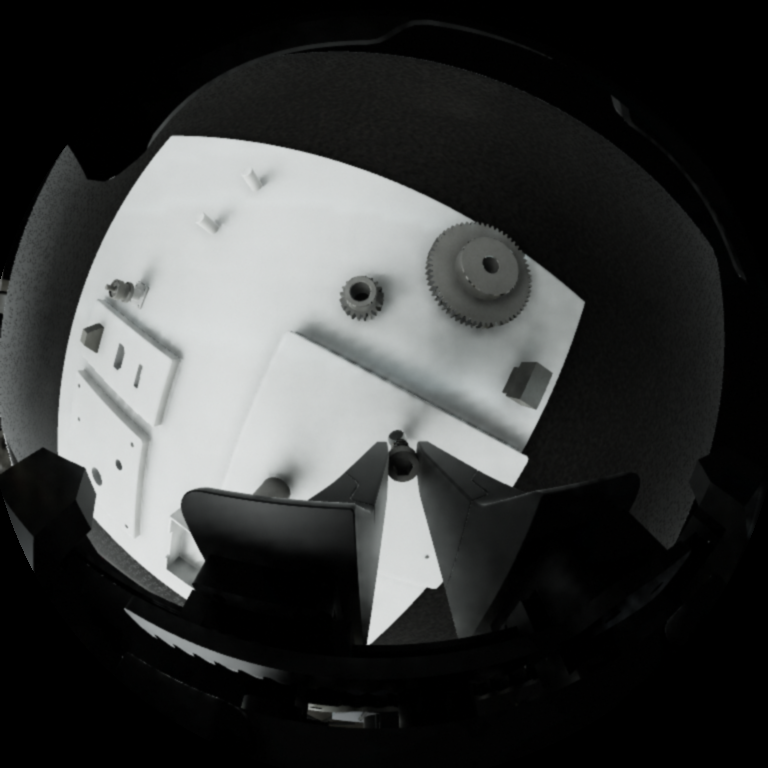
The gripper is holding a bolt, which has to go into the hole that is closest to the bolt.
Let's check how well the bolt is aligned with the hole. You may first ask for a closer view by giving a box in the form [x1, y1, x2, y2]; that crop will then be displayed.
[350, 390, 450, 490]
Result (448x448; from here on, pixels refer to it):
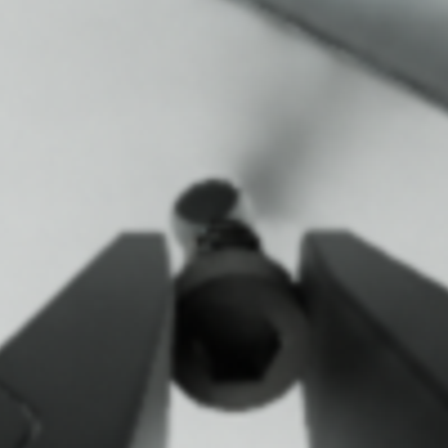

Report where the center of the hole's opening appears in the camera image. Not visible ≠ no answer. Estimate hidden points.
(212, 219)

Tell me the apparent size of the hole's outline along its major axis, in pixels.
81 px

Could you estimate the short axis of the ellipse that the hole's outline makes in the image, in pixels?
77 px

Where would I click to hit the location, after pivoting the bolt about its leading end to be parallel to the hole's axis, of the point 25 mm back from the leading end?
(249, 338)

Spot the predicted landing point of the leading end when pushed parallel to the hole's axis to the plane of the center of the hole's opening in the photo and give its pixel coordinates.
(217, 234)

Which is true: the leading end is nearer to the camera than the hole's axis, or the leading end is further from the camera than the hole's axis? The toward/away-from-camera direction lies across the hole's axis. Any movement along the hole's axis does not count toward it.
Further

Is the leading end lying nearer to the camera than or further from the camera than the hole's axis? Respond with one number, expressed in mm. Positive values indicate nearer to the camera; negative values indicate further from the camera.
-2

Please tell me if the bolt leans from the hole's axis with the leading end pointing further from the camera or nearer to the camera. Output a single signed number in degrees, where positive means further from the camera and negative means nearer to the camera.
2

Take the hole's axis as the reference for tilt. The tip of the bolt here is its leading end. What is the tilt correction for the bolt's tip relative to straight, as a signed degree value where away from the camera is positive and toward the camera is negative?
-2°

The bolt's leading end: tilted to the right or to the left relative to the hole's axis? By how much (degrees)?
Right, 2 deg

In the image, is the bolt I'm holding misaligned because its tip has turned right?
Yes

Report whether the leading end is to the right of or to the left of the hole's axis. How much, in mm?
0 mm
